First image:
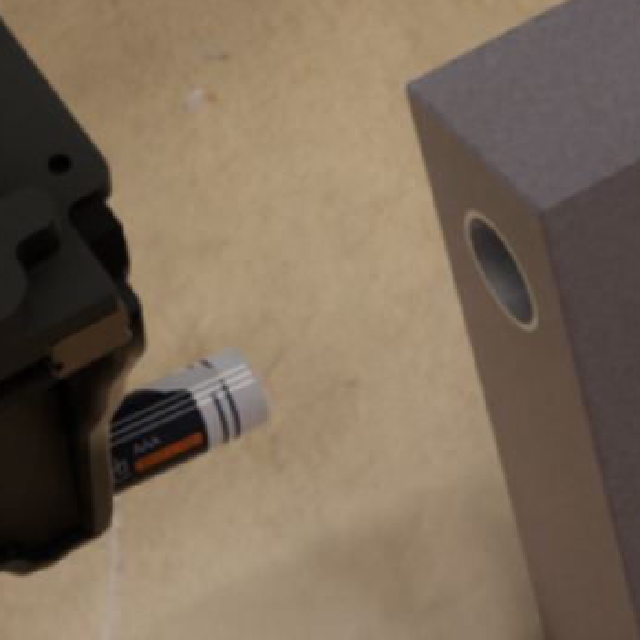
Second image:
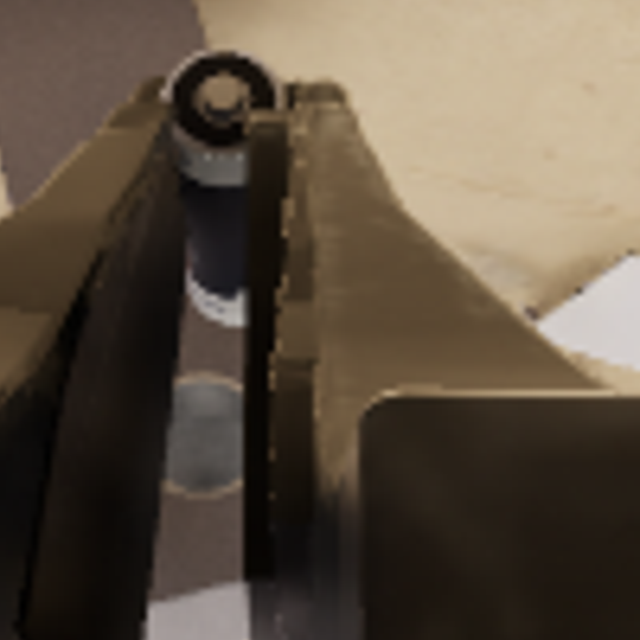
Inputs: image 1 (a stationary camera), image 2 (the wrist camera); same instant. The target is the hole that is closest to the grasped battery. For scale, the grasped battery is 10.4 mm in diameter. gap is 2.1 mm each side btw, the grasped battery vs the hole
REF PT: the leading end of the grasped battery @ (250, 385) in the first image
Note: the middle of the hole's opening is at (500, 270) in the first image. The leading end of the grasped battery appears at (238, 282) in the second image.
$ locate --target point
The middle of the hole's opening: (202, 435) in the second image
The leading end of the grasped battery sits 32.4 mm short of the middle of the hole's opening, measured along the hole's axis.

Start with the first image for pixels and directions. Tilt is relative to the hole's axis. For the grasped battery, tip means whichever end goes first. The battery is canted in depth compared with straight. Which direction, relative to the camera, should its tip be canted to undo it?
Toward the camera

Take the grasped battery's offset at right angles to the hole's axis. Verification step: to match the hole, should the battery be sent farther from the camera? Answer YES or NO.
NO

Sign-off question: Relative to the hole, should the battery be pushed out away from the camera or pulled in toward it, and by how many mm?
In toward the camera, 7 mm

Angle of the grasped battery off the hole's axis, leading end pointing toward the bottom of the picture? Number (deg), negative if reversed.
3
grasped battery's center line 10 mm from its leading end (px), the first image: (177, 418)
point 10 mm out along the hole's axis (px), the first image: (430, 308)
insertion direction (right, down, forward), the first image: [0.85, -0.44, 0.29]
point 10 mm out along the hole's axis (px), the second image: (197, 404)
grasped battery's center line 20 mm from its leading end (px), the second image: (231, 206)
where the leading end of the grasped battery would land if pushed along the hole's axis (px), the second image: (248, 397)
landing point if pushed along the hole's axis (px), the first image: (477, 263)

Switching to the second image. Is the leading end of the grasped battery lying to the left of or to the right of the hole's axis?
right

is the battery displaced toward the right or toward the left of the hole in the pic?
toward the right
